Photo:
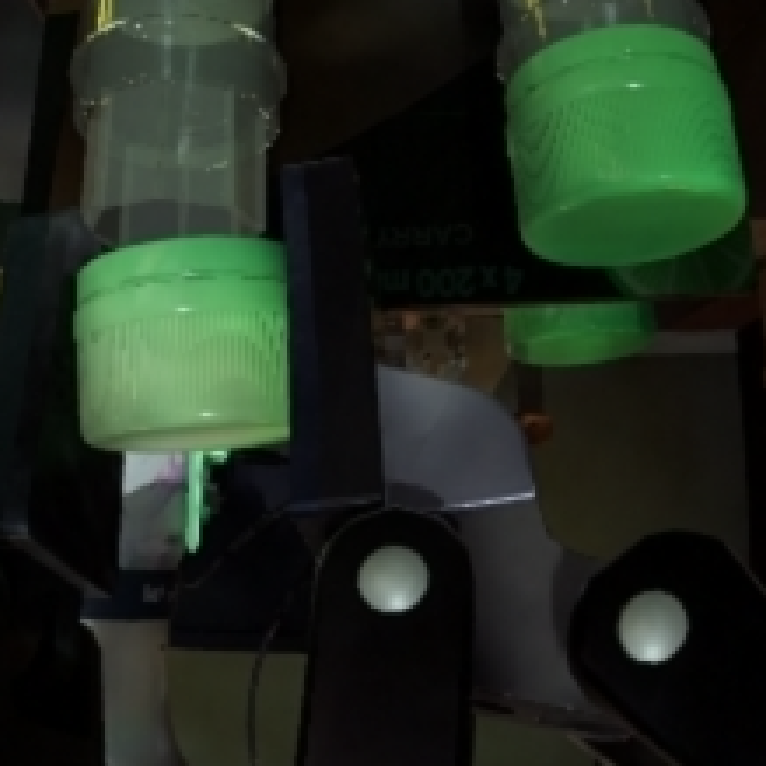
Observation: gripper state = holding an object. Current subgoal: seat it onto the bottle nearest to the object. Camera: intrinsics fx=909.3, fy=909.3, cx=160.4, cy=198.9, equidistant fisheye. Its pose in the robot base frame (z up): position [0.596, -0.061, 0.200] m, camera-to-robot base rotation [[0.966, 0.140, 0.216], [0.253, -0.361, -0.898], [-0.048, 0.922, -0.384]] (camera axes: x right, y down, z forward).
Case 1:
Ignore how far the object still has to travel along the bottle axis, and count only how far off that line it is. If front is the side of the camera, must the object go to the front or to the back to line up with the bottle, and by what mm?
To the back, 1.8 mm.
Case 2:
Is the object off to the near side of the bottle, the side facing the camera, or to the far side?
near
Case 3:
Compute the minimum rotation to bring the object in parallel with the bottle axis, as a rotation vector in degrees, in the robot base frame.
[1, -6, 0]
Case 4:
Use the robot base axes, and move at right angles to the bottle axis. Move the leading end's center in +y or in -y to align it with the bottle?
-y
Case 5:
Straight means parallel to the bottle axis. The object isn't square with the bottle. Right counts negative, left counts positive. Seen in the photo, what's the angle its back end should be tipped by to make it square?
6°
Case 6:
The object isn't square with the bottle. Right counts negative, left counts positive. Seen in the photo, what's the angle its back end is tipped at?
-6°
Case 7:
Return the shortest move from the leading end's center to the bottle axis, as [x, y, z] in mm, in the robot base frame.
[-2.1, -2.4, 0.0]
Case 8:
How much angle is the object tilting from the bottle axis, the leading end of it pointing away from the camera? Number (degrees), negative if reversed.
-1
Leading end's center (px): [194, 274]
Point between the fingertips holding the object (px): [201, 241]
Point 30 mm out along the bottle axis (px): [158, 504]
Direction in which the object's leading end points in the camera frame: [-0.05, -0.93, 0.37]
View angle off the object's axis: 73 deg
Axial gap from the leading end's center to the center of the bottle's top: 5.6 mm
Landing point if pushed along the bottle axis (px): [195, 225]
